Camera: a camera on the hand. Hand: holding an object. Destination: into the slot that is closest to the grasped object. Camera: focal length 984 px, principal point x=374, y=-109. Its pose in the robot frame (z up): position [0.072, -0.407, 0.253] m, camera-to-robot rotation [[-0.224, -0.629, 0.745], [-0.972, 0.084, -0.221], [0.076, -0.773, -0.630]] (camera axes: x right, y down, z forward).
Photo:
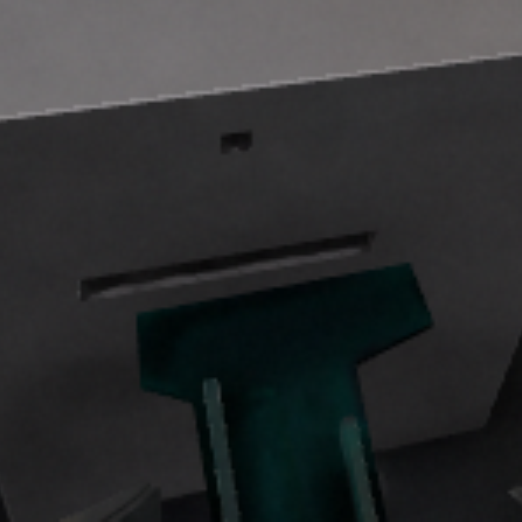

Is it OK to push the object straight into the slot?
No. Roll the object 3° clockwise, as seen from its tail end. Move the object 6.8 mm left and 4.7 mm away from the camera. Then slide it straight in.

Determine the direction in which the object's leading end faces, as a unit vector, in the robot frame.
[1.00, 0.03, 0.02]

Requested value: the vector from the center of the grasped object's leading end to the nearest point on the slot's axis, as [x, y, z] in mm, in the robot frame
[-0.1, 6.4, -5.3]

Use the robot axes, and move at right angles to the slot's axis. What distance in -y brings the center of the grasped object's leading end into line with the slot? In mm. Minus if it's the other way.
-6.4

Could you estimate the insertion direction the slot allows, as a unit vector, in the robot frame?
[1.00, 0.02, 0.00]

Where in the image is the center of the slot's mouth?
x=233, y=265

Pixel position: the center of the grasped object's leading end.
x=276, y=286

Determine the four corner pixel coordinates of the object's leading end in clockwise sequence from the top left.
x=135, y=313, x=408, y=255, x=407, y=261, x=137, y=319

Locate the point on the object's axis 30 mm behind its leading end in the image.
x=311, y=473

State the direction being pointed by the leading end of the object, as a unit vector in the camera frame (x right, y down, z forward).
[-0.25, -0.64, 0.73]

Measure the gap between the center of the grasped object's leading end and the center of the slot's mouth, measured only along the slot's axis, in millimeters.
8.5 mm

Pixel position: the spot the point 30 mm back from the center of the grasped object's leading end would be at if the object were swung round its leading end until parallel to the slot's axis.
x=310, y=472
